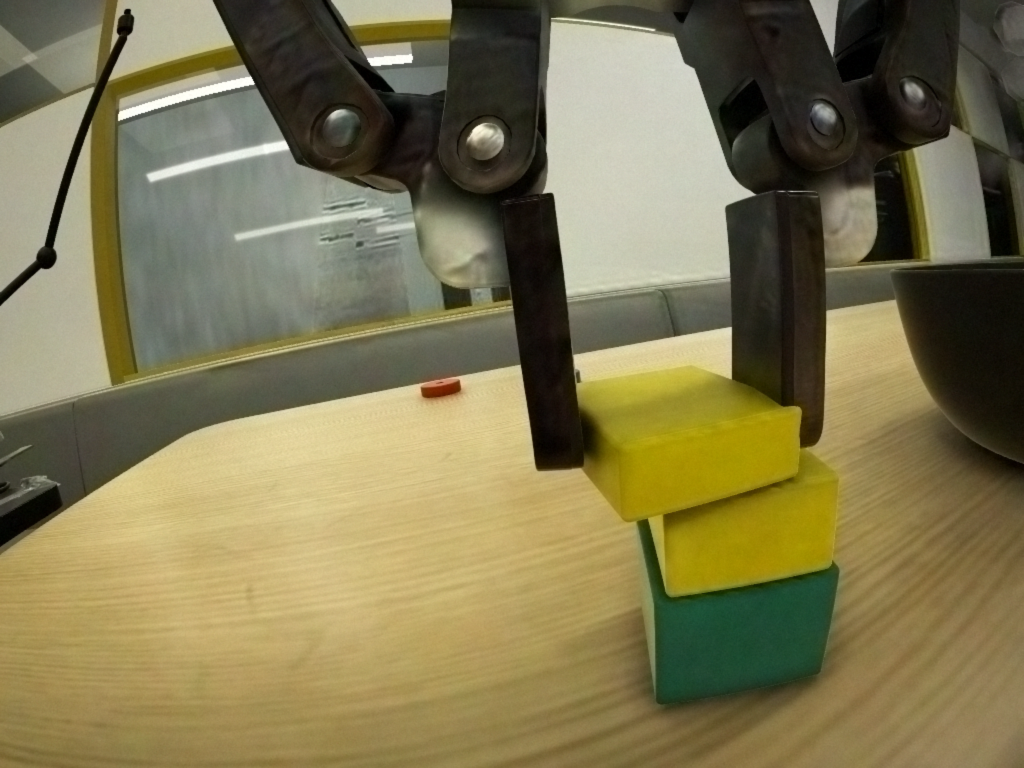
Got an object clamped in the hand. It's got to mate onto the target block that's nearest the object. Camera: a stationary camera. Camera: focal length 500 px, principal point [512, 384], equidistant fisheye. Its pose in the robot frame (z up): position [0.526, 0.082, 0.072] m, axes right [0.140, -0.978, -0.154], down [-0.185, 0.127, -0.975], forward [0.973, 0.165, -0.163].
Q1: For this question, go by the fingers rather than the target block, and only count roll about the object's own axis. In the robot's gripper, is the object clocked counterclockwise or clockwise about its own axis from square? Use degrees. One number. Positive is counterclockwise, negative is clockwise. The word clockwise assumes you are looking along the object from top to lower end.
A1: 15

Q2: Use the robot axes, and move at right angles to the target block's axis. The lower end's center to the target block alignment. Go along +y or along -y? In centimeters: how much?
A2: -y, 1.13 cm

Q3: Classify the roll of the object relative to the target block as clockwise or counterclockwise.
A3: counterclockwise

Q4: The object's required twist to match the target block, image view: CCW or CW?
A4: CW

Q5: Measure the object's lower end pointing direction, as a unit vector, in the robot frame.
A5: [0.06, 0.04, -1.00]

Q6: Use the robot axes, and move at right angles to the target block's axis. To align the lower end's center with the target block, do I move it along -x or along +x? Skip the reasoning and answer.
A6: +x

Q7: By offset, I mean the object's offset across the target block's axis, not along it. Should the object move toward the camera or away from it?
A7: away

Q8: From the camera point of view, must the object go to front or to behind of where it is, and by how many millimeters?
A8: To behind, 7.1 mm

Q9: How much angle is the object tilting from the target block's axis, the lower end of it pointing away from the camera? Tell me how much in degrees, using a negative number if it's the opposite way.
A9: 3

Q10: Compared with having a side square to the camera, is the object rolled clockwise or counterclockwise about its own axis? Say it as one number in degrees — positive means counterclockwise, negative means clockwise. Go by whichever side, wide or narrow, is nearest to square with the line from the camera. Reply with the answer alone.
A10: 26

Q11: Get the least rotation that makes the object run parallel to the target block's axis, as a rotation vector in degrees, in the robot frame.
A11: [-3, 3, 0]

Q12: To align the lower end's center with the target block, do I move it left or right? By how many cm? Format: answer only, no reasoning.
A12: right, 1.01 cm

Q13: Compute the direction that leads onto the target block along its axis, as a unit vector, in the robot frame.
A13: [0.00, 0.00, -1.00]

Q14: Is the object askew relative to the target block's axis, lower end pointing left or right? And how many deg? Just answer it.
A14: left, 3°

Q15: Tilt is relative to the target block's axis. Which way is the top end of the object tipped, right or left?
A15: It's tipped right.
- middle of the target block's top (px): [728, 452]
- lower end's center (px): [668, 460]
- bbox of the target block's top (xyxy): [638, 417, 843, 503]
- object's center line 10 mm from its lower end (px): [666, 400]
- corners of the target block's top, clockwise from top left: [638, 436], [770, 417], [843, 472], [662, 503]
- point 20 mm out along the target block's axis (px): [720, 335]
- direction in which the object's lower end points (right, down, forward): [0.12, 0.97, 0.23]
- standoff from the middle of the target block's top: 0.19 cm
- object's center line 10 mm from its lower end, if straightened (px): [663, 399]
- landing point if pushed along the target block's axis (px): [668, 472]
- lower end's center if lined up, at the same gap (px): [727, 442]
